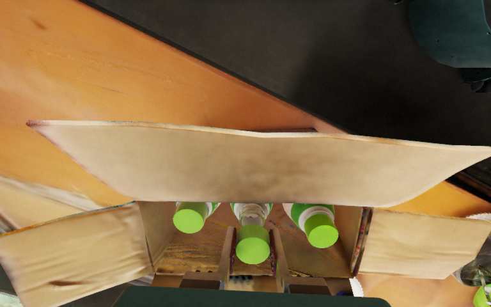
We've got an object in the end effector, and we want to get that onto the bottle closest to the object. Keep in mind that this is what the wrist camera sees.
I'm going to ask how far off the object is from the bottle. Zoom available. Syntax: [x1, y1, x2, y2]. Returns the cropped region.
[190, 190, 290, 290]
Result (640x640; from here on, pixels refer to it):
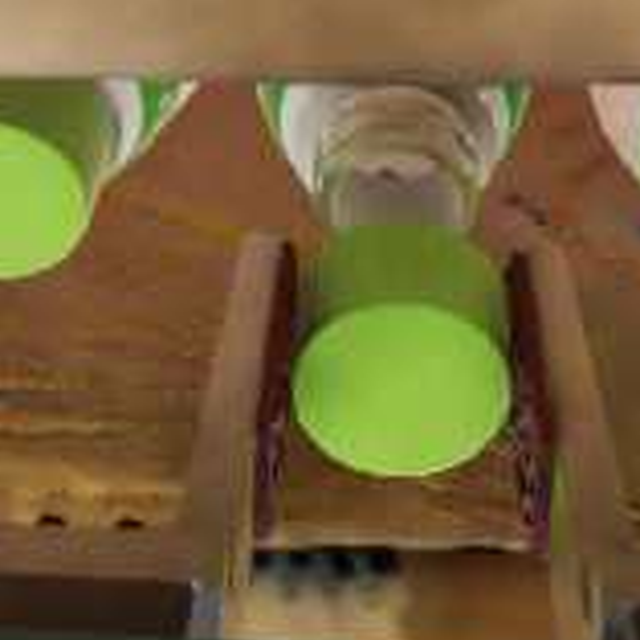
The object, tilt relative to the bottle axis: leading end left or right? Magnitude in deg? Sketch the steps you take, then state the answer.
Leading end at [399, 308]
10 mm back along its center line: [400, 358]
If it were straight, that would be at [400, 361]
The difference has a component of 0.2 px left
At about 7.12 px/mm, that's 0.2 / 7.12 = 0.0 mm
Its back end leans asin(0.0 / 10) = 0° that way
So: 0 deg
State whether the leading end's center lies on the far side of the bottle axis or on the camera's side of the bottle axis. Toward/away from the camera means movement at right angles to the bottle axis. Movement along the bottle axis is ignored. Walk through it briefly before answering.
Leading end at [399, 308], bottle at [396, 206]
Gap along the axis ≈ 15.2 mm
Pushed straight on, it lands at [397, 235]
Its miss has a component of 29.4 px away from the camera
Scale that way ≈ 5.13 px/mm
Offset = 29.4 / 5.13 = 5.7 mm
So: Far side
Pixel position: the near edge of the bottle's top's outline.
[395, 140]
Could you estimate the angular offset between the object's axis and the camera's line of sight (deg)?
41 deg
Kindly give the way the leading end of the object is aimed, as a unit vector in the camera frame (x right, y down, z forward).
[0.02, -0.33, 0.95]
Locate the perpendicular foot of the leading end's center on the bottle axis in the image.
[398, 277]
